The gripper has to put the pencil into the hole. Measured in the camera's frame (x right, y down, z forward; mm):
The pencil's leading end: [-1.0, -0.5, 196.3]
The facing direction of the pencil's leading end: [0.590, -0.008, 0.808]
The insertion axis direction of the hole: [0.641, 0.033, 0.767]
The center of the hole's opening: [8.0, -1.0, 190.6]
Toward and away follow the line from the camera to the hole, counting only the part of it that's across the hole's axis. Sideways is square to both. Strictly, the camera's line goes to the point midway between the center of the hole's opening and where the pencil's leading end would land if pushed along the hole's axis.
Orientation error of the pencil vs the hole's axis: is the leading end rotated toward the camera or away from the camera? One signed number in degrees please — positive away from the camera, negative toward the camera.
4

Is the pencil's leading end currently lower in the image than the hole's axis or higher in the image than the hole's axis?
Lower

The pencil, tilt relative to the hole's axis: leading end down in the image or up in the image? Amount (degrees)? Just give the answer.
2° up

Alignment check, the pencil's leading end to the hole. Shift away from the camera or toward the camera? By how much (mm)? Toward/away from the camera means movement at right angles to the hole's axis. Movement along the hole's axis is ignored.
10.5 mm toward
